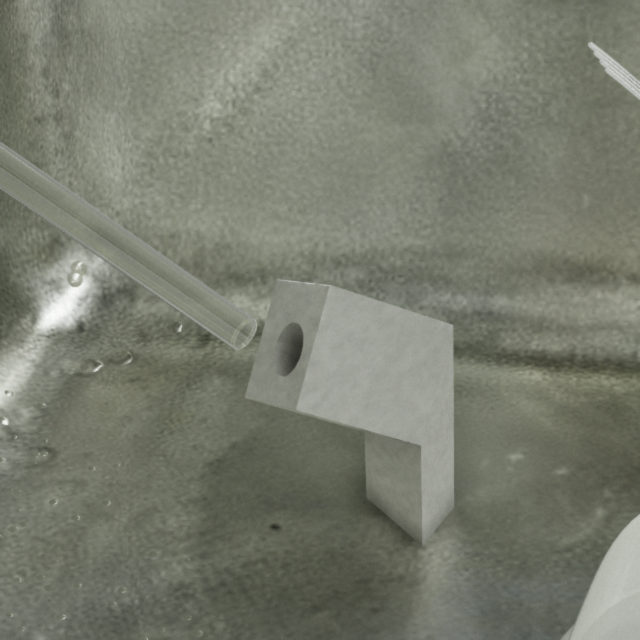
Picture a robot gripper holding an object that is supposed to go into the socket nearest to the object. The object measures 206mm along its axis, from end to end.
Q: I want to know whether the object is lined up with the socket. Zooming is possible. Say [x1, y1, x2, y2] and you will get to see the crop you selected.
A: [60, 180, 360, 480]
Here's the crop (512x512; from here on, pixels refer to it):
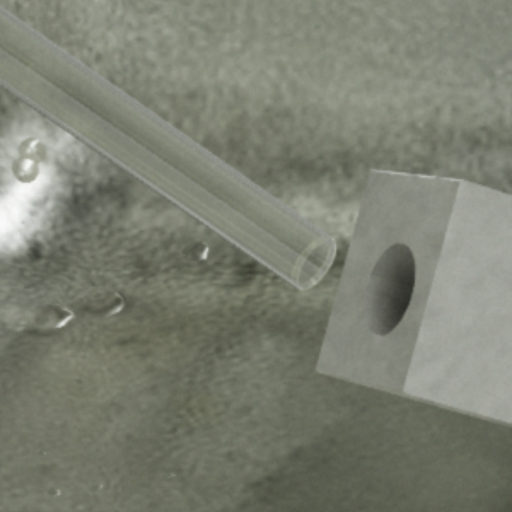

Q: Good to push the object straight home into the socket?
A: Not yet. Tilt the object's back end 16.0° toward the bottom of the picture, pivoting on its leading end. Move the object 5 mm to the far side. Then slide it straight in.

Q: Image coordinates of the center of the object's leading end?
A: [316, 264]

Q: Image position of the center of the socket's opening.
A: [389, 289]

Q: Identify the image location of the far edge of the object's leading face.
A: [302, 260]

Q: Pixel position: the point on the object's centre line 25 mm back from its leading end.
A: [197, 182]

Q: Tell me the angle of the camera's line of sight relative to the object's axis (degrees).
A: 63.9

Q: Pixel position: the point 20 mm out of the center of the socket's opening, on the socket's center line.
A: [284, 257]

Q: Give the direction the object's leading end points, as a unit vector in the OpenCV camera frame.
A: [0.72, 0.51, 0.46]

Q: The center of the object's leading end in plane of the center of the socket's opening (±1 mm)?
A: no

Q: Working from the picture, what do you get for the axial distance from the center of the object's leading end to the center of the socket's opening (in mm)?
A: 17

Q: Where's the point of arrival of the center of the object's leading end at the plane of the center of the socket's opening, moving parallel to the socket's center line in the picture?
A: [404, 291]

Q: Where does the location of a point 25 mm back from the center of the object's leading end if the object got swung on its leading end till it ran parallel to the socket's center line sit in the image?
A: [179, 223]
